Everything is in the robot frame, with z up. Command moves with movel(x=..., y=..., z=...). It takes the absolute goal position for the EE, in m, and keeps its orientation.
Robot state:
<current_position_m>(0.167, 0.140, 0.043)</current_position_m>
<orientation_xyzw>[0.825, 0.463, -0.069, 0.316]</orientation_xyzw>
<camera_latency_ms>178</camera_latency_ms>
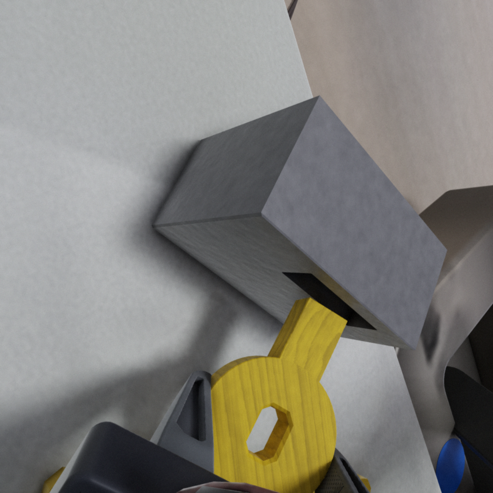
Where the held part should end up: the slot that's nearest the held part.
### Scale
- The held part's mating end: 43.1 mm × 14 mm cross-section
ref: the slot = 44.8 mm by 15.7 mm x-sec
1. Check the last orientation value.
[0.825, 0.463, -0.069, 0.316]
